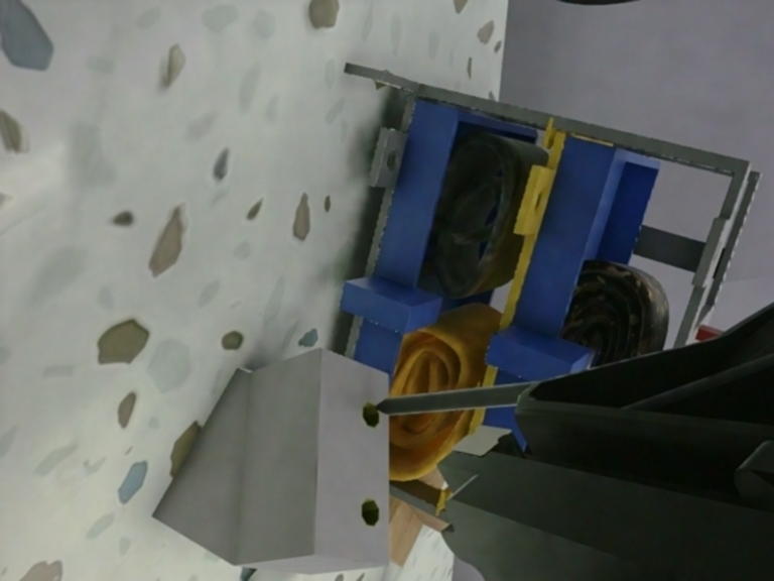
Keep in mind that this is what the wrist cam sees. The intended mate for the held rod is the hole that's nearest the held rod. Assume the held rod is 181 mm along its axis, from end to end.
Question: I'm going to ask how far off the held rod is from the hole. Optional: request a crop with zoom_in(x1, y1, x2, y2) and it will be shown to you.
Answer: zoom_in(340, 320, 470, 450)
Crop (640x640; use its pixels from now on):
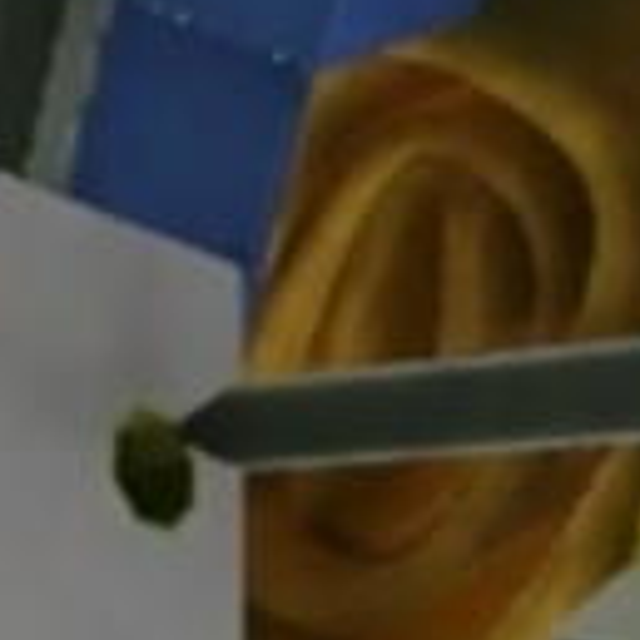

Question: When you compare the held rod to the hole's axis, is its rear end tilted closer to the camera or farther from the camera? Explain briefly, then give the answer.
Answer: Leading end at (186, 431)
30 mm back along its center line: (433, 408)
If it were straight, that would be at (500, 344)
The difference has a component of 66.7 px closer to the camera
At about 8.26 px/mm, that's 66.7 / 8.26 = 8.1 mm
Its rear end leans asin(8.1 / 30) = 16° that way, so its leading end points farther from the camera
Answer: Closer

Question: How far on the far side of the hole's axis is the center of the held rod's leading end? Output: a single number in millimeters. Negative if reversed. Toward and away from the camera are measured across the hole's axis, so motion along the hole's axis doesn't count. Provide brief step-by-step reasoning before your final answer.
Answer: Leading end at (186, 431), hole at (154, 468)
Gap along the axis ≈ 3.7 mm
Pushed straight in, it lands at (150, 441)
Its miss has a component of 2.6 px farther from the camera
Scale that way ≈ 8.5 px/mm
Offset = 2.6 / 8.5 = 0.3 mm
Answer: 0.3

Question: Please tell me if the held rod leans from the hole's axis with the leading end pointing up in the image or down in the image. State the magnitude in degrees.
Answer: Up, 6°

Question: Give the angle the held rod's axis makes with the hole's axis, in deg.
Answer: 17°
